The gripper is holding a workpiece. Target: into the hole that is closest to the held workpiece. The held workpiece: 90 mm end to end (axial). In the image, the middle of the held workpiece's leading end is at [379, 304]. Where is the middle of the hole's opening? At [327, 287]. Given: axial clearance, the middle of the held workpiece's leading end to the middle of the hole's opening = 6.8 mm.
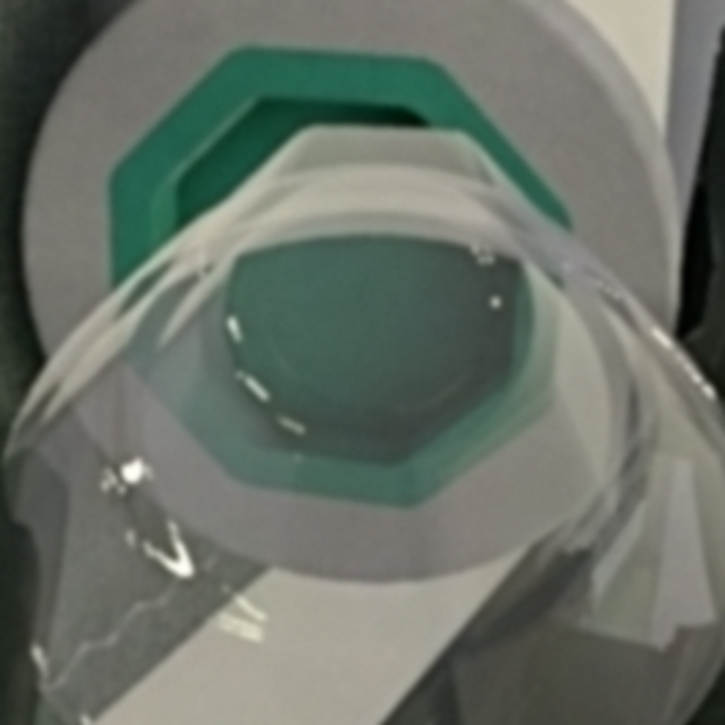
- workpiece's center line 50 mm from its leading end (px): [376, 431]
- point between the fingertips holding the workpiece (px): [367, 412]
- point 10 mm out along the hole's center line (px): [311, 306]
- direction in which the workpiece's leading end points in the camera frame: [-0.02, -0.37, 0.93]
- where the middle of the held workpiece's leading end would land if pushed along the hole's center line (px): [388, 292]

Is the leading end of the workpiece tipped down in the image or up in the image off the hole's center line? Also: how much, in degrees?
0°

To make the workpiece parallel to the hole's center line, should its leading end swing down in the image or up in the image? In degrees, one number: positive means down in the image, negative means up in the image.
0

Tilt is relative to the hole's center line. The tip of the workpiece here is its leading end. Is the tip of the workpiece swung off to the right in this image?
No.

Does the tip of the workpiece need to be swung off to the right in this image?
Yes.
